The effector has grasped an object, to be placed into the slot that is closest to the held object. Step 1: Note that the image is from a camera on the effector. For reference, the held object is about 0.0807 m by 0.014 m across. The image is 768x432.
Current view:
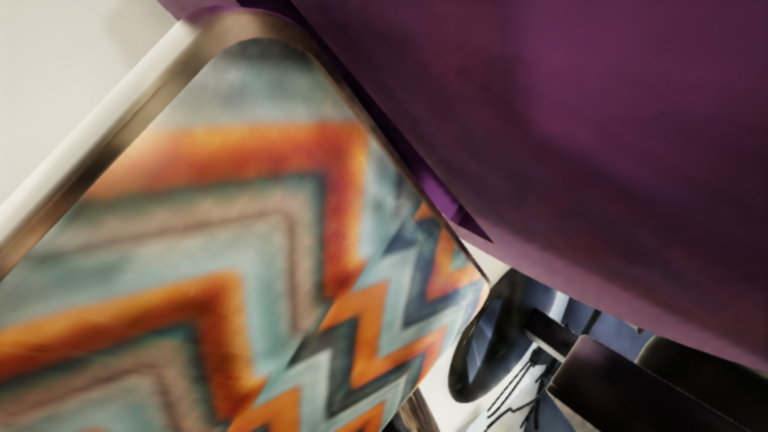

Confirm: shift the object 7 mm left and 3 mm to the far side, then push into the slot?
No. Swing the object's rear end 6° right, pivoting on its leading end. Then make that move, and slide it straight in.
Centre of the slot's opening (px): (399, 153)
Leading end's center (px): (417, 195)
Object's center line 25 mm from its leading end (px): (326, 302)
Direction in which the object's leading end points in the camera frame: [0.65, -0.76, 0.07]
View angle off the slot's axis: 77°
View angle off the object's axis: 80°
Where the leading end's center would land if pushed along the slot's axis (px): (433, 171)
